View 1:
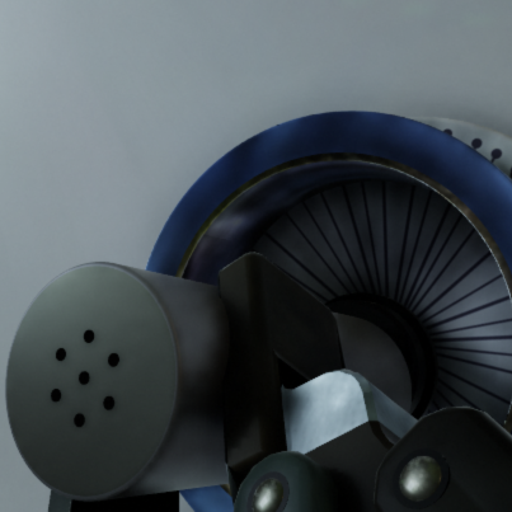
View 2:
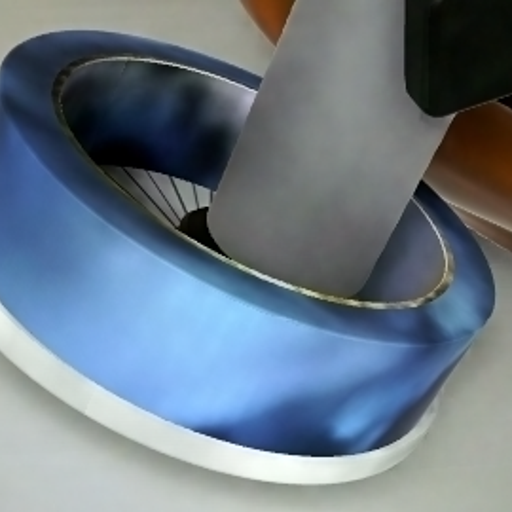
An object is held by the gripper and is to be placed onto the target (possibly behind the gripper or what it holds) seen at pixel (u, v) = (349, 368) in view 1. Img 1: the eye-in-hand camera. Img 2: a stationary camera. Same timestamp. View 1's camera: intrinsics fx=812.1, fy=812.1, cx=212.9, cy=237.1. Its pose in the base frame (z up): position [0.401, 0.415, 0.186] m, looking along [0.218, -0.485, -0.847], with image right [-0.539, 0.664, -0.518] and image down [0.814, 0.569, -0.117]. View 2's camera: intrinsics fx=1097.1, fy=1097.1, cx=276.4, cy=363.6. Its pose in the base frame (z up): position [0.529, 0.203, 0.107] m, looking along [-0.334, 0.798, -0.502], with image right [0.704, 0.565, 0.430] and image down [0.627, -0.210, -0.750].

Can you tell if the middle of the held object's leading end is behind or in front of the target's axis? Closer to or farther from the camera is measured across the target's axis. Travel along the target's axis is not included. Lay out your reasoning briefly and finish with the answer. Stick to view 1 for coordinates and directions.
View 1: leading end at [339, 390], target at [349, 368]
View 2: leading end at [287, 244], target at [256, 250]
Let g be the gap along the axis, d the offset away from view 1's camera, and s the offset downward in view 1
s ≈ 4.4 mm
In view 1 it looks 2.3 mm out along the axis: 0.37 g + 0.93 d - 0.03 s = 2.3
In view 2 it looks 3.6 mm out along the axis: 0.9 g - 0.41 d + 0.13 s = 3.6
Solving: g = 3.9 mm, d = 1.1 mm
So: behind

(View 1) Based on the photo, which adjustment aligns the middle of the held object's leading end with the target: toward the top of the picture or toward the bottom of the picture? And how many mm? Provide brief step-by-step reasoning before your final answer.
Leading end at [339, 390], target at [349, 368]
Gap along the axis ≈ 3.9 mm
Pushed straight on, it lands at [346, 389]
Its miss has a component of 20.6 px toward the bottom of the picture
Scale that way ≈ 4.74 px/mm
Offset = 20.6 / 4.74 = 4.3 mm
So: 4.3 mm up

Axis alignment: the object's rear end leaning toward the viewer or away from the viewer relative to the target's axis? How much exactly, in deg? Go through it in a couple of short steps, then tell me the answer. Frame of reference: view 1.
Leading end at [339, 390]
50 mm back along its center line: [205, 383]
If it were straight, that would be at [218, 403]
The difference has a component of 11.7 px away from the viewer
At about 5.35 px/mm, that's 11.7 / 5.35 = 2.2 mm
Its rear end leans asin(2.2 / 50) = 3° that way, so its leading end points toward the viewer
So: 3° away

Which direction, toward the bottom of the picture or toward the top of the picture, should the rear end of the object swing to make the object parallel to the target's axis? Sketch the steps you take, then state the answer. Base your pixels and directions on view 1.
Leading end at [339, 390]
50 mm back along its center line: [205, 383]
If it were straight, that would be at [218, 403]
The difference has a component of 20.7 px toward the top of the picture
At about 6.38 px/mm, that's 20.7 / 6.38 = 3.2 mm
Its rear end leans asin(3.2 / 50) = 4° that way, so its leading end points toward the bottom of the picture
So: down
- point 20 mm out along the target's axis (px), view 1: [310, 370]
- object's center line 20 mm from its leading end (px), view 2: [332, 151]
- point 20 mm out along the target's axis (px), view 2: [305, 158]
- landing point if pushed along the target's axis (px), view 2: [278, 261]
